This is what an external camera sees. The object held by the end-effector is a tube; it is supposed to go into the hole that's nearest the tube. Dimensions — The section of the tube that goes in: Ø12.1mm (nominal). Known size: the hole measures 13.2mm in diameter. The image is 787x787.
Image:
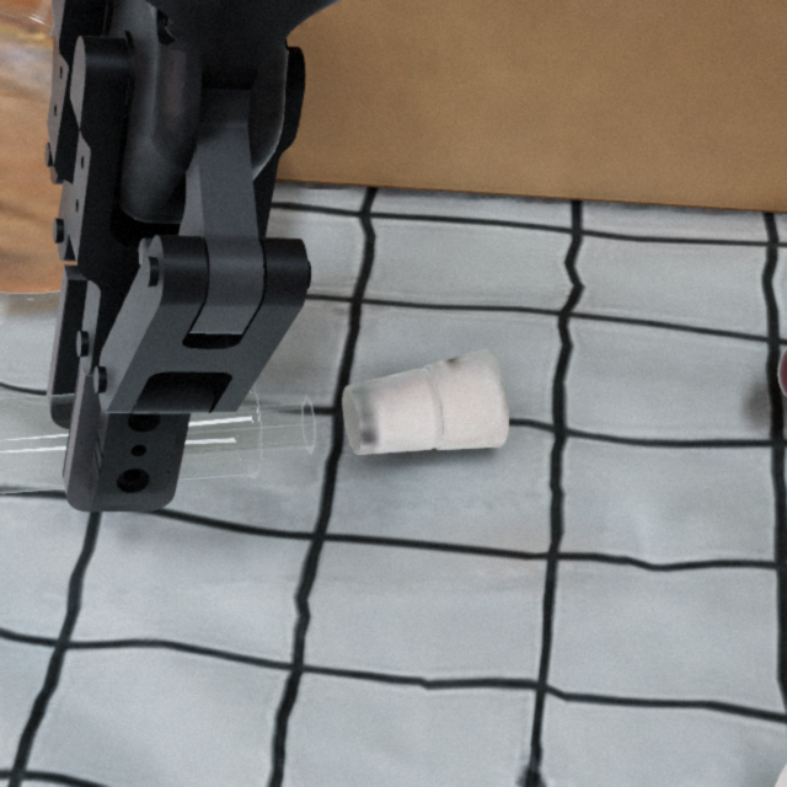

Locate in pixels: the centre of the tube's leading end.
(308, 424)

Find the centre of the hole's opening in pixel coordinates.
(350, 420)

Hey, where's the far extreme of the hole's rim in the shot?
(344, 421)

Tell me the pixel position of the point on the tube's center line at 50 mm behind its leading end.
(70, 441)

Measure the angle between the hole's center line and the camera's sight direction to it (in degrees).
78°

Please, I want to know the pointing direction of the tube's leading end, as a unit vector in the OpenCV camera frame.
[0.96, -0.07, 0.26]

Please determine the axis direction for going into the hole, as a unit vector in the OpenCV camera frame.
[0.96, -0.15, 0.24]

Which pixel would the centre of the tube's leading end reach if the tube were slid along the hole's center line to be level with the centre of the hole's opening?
(354, 417)

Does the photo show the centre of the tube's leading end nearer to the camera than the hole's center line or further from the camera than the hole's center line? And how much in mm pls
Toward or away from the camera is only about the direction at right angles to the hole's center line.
nearer, 4.2 mm

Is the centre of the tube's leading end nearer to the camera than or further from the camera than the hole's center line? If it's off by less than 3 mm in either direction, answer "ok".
nearer

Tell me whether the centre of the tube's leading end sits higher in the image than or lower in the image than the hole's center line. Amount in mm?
higher, 0.6 mm

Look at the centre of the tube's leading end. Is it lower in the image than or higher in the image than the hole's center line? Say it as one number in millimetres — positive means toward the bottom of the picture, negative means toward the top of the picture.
-0.6

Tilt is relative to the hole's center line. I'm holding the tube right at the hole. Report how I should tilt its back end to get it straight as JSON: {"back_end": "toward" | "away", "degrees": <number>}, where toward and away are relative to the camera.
{"back_end": "away", "degrees": 2}

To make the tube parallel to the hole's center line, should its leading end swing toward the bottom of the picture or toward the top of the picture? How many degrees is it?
up, 5°

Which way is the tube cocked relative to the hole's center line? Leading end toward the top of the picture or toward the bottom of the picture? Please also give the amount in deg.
down, 5°
